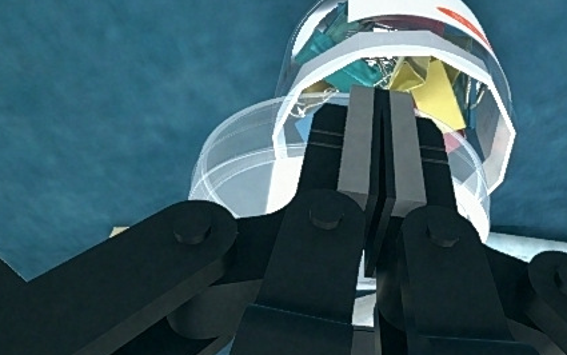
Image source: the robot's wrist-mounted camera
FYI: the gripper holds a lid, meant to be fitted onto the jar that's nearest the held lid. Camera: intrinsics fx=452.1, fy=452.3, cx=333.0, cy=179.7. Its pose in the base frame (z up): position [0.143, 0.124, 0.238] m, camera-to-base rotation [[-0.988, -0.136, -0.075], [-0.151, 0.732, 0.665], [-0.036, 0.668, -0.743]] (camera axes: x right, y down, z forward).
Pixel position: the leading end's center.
(339, 190)

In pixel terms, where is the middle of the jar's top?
(390, 159)

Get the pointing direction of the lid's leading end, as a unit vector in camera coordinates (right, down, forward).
[0.08, -0.83, 0.56]

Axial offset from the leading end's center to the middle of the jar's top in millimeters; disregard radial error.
16.8 mm

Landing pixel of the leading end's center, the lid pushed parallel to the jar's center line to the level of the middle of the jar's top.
(341, 161)

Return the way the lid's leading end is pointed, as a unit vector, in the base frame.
[-0.01, -0.24, -0.97]

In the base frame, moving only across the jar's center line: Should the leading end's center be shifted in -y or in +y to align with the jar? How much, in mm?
4.5 mm -y

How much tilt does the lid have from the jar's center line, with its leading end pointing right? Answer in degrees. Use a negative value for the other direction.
3

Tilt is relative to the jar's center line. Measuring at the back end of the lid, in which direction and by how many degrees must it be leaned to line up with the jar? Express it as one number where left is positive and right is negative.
-3°

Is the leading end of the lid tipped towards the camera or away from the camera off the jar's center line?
Towards

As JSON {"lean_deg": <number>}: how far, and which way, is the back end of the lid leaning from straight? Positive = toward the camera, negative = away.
{"lean_deg": -14}

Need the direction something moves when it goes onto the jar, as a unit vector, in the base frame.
[0.00, 0.00, -1.00]

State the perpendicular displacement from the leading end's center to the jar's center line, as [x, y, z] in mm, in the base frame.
[-18.8, -4.5, 0.0]

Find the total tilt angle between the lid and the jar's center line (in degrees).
14
